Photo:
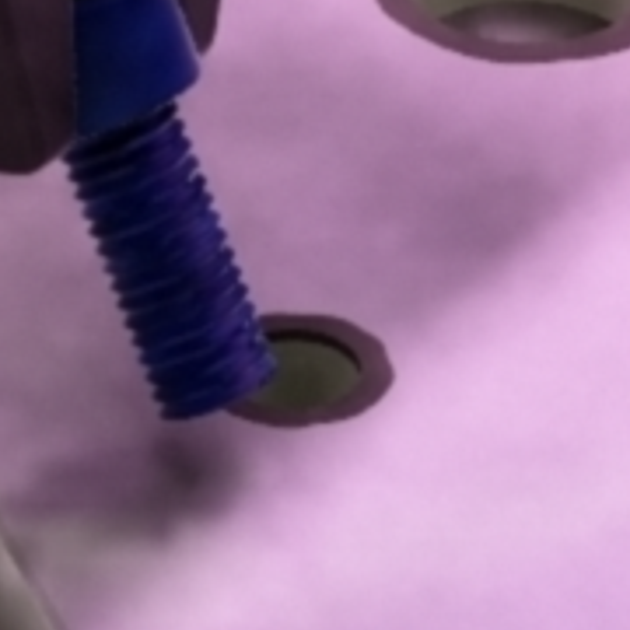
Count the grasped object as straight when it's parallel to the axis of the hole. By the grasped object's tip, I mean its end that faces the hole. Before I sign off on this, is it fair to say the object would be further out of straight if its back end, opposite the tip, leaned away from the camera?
Yes
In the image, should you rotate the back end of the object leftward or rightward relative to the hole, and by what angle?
Rightward, 21°
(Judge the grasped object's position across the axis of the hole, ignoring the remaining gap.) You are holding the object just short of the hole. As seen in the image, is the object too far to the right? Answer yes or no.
No
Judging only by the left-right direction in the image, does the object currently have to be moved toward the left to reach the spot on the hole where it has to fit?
No
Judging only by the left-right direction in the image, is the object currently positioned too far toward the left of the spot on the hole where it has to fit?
Yes
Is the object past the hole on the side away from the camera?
No
